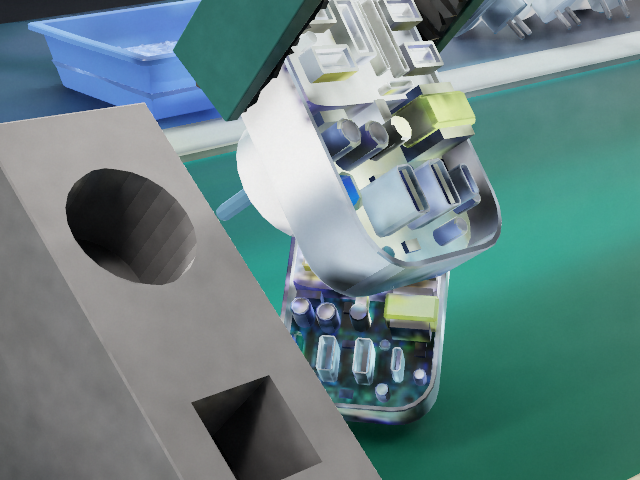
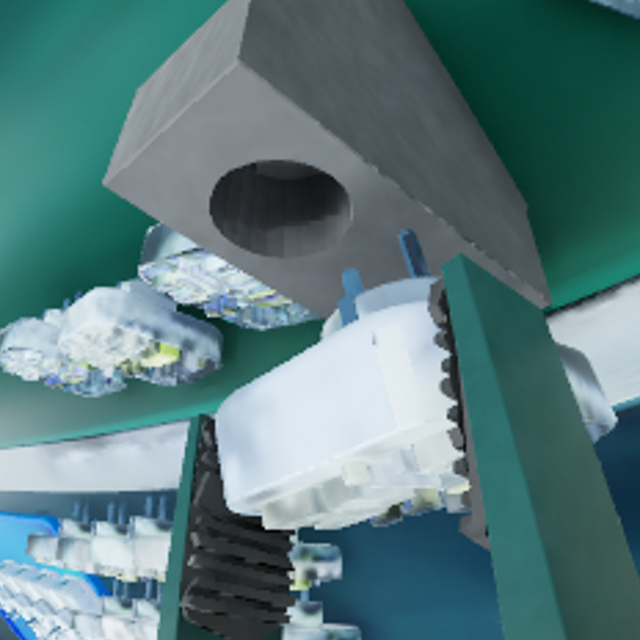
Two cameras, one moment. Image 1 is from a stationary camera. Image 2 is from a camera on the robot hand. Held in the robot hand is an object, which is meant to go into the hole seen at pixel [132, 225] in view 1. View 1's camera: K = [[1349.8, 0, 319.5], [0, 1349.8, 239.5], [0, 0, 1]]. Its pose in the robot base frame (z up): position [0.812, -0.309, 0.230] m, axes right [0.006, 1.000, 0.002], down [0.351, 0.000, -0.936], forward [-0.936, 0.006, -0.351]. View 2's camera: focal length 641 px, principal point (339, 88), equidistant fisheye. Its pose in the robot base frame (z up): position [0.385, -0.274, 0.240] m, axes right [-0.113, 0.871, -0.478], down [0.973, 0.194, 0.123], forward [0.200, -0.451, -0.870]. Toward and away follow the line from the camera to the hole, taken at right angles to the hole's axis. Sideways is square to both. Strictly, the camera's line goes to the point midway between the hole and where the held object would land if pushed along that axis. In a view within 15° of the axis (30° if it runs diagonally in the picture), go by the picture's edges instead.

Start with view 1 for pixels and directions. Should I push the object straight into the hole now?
No. Swing the object's rear end 12° left and 2° away from the camera, pivoting on its leading end. Shift the object 22.7 mm left and 11.9 mm towards the camera. Then push it straight in.
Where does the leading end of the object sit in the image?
(244, 211)
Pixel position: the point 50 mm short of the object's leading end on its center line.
(362, 128)
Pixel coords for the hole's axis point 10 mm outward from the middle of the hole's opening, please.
(147, 204)
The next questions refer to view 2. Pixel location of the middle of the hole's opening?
(280, 213)
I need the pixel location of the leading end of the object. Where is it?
(376, 251)
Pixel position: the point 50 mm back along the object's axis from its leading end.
(434, 437)
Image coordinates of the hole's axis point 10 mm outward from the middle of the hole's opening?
(279, 240)
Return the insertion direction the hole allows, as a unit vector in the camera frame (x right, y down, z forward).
[-0.02, -0.59, 0.81]
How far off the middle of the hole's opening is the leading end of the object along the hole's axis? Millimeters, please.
18.5 mm
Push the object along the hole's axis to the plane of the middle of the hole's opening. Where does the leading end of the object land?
(372, 198)
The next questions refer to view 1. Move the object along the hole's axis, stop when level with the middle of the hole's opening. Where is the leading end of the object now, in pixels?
(214, 249)
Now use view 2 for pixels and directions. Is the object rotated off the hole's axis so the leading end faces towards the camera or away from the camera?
towards
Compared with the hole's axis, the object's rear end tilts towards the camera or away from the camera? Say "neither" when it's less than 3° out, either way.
away
